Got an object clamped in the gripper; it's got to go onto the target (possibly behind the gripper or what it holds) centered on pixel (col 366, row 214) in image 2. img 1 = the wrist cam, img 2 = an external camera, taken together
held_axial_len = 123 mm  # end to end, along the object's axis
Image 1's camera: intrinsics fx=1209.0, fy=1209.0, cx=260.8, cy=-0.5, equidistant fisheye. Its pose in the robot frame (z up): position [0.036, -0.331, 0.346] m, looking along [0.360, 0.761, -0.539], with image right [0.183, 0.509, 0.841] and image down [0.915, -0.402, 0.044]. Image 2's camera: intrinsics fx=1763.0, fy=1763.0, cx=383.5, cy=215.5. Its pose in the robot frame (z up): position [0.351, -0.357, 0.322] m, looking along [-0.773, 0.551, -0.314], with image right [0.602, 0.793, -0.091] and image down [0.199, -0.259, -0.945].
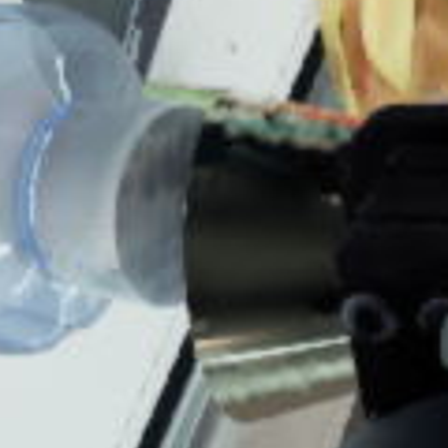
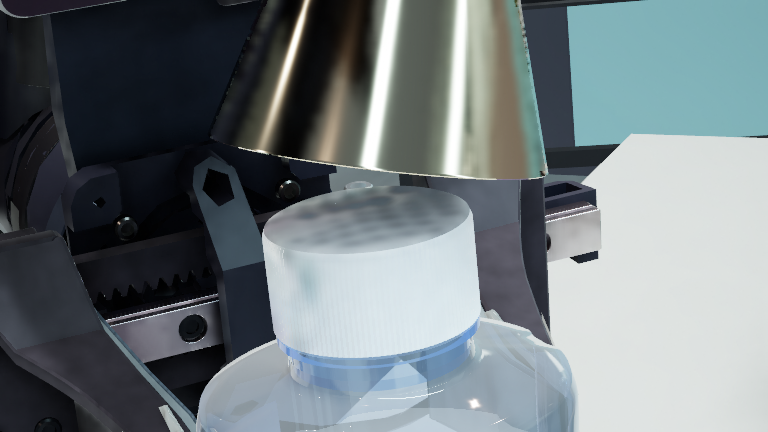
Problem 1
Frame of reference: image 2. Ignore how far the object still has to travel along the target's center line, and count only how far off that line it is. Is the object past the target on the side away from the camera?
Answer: No
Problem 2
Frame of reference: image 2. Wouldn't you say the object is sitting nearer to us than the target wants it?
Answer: Yes
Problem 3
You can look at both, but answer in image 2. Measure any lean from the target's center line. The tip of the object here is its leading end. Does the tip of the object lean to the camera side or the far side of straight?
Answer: It leans to the camera side, by 11°.
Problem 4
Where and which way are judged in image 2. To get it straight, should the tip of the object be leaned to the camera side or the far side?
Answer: Lean it 11° to the far side.
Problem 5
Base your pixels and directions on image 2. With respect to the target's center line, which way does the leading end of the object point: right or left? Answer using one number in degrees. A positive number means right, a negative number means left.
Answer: -12
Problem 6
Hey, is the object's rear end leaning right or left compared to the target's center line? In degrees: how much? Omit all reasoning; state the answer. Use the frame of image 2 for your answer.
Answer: right, 12°
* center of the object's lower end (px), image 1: [248, 256]
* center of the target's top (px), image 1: [183, 208]
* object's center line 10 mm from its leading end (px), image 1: [309, 255]
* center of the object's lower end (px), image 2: [377, 153]
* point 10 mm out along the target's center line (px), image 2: [360, 153]
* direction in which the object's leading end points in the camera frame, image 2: [-0.11, 0.98, 0.13]
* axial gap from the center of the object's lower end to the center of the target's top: 12 mm
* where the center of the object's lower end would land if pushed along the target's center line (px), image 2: [384, 224]
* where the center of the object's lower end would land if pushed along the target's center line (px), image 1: [188, 245]
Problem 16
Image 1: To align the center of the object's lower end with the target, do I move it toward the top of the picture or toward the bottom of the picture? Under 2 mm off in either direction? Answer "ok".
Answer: up
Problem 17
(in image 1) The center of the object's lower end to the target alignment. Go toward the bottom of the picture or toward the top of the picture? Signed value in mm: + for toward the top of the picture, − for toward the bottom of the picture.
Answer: 6
